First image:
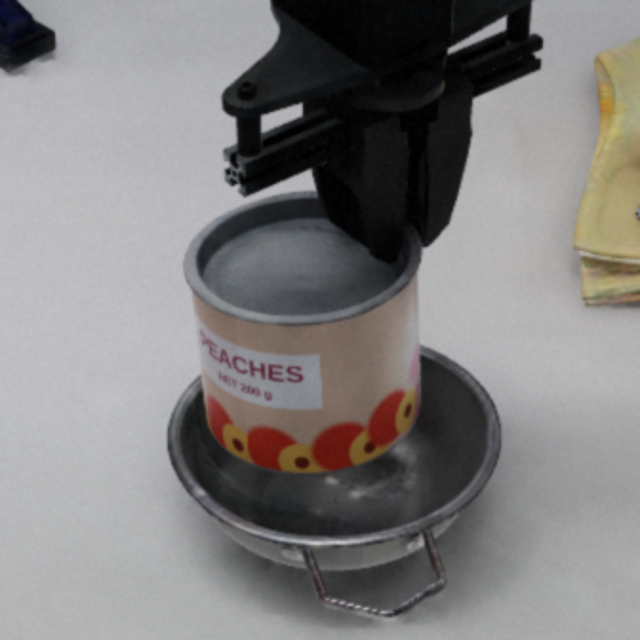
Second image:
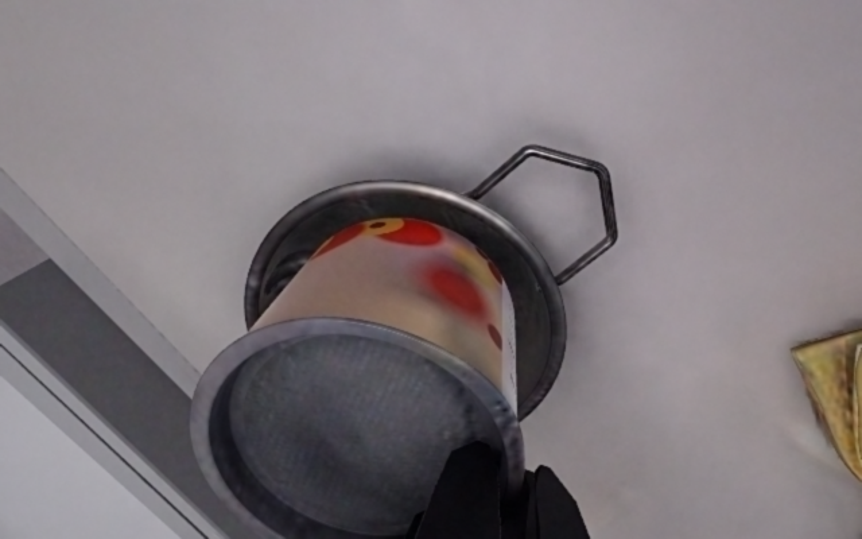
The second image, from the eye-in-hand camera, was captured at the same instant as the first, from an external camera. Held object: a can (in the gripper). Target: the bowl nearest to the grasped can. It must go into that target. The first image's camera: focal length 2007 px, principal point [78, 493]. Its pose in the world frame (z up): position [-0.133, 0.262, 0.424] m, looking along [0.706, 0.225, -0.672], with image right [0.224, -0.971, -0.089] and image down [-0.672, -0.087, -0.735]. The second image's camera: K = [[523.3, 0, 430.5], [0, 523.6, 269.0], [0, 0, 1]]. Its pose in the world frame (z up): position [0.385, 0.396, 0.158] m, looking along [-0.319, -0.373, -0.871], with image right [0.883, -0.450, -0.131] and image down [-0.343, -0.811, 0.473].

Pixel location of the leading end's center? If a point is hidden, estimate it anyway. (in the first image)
[312, 406]
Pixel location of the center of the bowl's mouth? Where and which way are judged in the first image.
[332, 430]
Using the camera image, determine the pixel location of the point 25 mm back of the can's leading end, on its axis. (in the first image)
[308, 340]
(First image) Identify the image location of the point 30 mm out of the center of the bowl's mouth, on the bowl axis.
[332, 352]
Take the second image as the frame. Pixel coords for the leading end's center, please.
[404, 319]
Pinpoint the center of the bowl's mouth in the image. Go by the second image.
[399, 336]
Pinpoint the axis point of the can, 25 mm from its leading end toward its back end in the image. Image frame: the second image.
[386, 371]
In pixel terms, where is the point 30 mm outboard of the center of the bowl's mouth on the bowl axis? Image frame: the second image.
[378, 405]
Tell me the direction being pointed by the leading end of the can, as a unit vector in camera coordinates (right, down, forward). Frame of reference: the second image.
[0.13, -0.43, 0.89]
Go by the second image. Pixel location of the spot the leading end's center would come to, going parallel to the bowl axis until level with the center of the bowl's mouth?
[406, 312]
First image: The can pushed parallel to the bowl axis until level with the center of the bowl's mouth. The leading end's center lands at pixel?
[312, 416]
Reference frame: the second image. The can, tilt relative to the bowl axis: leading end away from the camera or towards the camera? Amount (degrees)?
3° away
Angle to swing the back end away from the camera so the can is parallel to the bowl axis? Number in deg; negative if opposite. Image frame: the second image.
3
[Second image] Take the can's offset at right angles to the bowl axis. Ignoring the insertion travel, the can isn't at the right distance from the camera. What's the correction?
Move it farther from the camera.
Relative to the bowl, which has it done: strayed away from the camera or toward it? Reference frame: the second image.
toward
